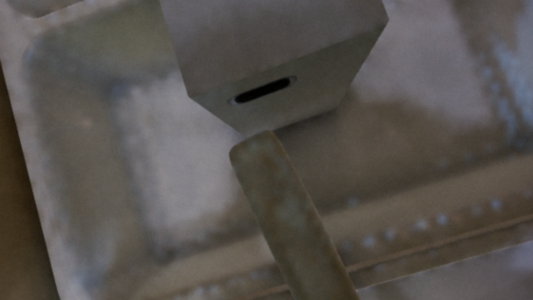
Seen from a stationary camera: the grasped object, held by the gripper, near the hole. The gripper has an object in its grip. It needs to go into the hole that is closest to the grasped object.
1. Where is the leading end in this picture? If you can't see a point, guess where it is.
(248, 138)

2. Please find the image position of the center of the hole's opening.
(262, 91)

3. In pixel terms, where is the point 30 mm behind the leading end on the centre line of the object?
(299, 242)

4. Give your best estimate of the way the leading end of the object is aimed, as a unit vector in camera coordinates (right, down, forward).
[-0.42, -0.88, 0.23]

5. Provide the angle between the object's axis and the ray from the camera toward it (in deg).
71 deg

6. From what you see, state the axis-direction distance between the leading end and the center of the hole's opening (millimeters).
12.8 mm

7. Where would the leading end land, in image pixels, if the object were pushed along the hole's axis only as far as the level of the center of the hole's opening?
(234, 95)

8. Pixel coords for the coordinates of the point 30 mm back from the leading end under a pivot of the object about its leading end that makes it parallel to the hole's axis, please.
(282, 245)

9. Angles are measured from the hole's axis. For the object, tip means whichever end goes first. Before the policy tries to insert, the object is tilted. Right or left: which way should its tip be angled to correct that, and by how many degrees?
Right, 8 degrees

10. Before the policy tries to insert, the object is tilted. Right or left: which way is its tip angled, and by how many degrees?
Left, 8 degrees

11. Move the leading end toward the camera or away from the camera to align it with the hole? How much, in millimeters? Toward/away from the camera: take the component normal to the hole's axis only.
Away, 4.4 mm

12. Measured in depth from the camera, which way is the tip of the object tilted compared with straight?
Away from the camera

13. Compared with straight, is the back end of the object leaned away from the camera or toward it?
Toward the camera

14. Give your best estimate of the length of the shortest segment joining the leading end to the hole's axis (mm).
8.9 mm
